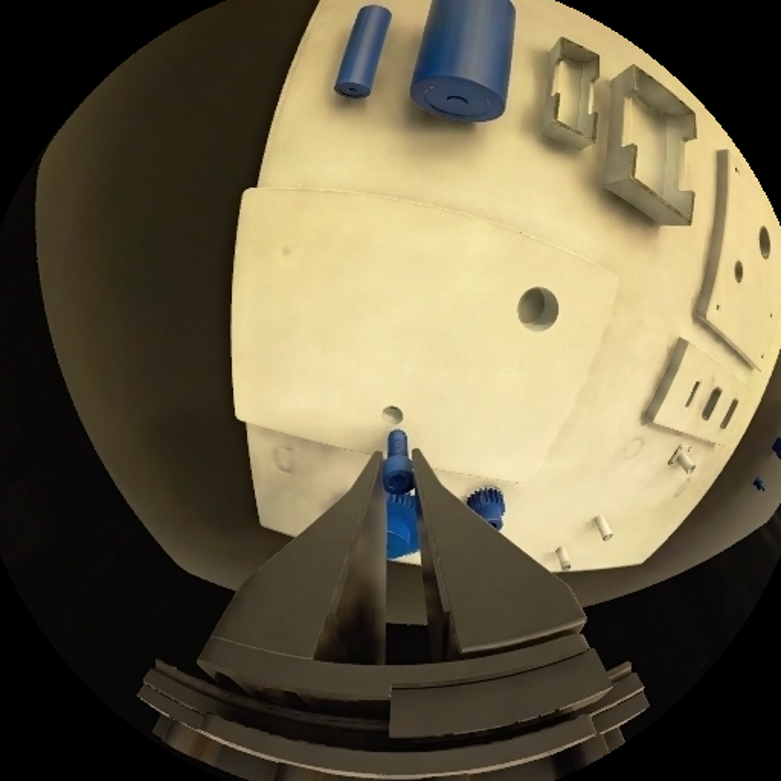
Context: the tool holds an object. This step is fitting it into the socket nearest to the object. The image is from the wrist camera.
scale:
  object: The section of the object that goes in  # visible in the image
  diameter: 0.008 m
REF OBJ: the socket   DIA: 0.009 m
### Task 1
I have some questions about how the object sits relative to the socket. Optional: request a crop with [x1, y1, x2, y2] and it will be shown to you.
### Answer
[300, 360, 460, 520]
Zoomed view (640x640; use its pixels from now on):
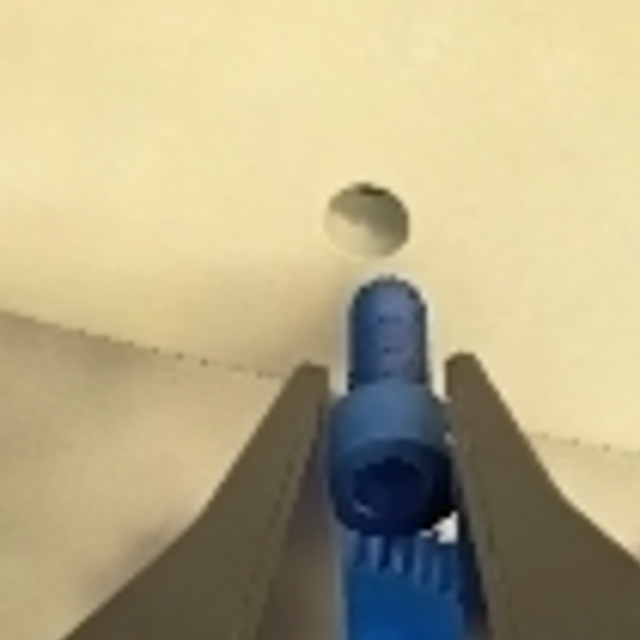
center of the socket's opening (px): (365, 224)
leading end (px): (388, 308)
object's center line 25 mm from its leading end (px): (391, 468)
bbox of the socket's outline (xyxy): [323, 186, 408, 260]
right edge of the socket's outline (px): (409, 231)
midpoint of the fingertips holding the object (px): (396, 416)
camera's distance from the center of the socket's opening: 12.1 cm
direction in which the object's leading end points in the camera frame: [0.01, -0.43, 0.90]
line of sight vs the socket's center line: 32 deg
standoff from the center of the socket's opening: 2.6 mm
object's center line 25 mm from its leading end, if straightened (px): (363, 470)
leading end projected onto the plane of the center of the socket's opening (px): (390, 294)
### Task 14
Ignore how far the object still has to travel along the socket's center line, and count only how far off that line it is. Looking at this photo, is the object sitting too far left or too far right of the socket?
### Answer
It's sitting too far right.
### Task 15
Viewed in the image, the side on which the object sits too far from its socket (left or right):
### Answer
Right
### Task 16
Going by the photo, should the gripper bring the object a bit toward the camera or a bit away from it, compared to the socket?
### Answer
A bit toward the camera, 8.3 mm.
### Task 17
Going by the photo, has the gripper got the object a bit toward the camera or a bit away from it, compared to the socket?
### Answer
A bit away from the camera, 8.3 mm.
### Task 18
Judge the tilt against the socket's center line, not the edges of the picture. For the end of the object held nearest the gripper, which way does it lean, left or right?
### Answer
right
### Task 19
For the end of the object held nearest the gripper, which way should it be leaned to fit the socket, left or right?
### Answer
left
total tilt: 6 deg
